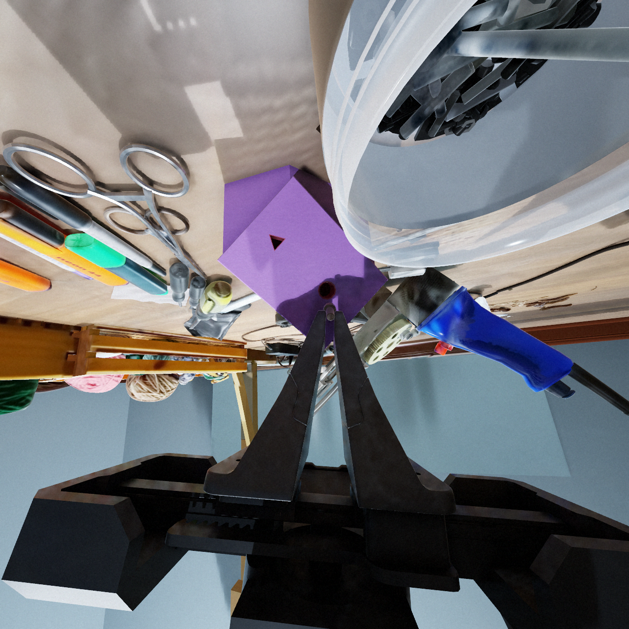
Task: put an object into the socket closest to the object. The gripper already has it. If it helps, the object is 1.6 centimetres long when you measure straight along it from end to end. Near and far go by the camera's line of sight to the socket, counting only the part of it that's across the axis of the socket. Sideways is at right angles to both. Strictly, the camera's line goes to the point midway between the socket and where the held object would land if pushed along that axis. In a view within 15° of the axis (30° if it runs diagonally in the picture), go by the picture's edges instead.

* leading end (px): [329, 308]
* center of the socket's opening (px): [327, 290]
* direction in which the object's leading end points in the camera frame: [0.03, -0.28, 0.96]
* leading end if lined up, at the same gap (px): [331, 291]
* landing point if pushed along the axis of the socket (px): [325, 305]
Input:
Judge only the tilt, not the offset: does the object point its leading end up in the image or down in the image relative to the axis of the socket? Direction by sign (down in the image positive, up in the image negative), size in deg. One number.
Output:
-10.8
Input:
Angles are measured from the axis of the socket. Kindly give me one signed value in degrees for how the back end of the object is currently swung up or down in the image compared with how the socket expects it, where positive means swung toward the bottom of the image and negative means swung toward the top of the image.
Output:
+10.8°
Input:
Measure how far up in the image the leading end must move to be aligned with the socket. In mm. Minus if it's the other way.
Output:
9
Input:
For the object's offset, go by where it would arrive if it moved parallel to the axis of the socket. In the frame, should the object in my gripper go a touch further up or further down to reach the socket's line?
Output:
up
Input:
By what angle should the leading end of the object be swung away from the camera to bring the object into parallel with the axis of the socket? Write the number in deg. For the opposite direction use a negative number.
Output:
-9.4
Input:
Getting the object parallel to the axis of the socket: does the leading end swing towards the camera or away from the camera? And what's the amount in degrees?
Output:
towards, 9.4 deg
